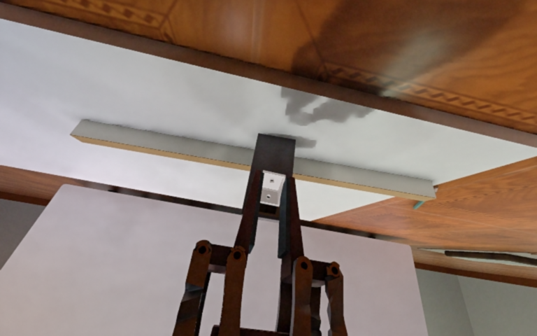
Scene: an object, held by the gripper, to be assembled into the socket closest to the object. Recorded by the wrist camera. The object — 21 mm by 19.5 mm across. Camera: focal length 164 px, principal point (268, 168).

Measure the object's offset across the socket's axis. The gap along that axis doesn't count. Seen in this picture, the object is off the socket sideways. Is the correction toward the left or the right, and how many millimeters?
Toward the right, 1.9 mm

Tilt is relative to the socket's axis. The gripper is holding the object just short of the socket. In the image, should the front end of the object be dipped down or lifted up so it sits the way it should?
up

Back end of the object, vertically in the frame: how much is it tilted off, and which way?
24°, up

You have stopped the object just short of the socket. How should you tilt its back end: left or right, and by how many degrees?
Left, 9°

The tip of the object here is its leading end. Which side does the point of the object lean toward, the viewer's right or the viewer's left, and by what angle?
The viewer's left, 9°

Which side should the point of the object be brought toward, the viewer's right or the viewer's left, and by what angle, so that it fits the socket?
The viewer's right, 9°
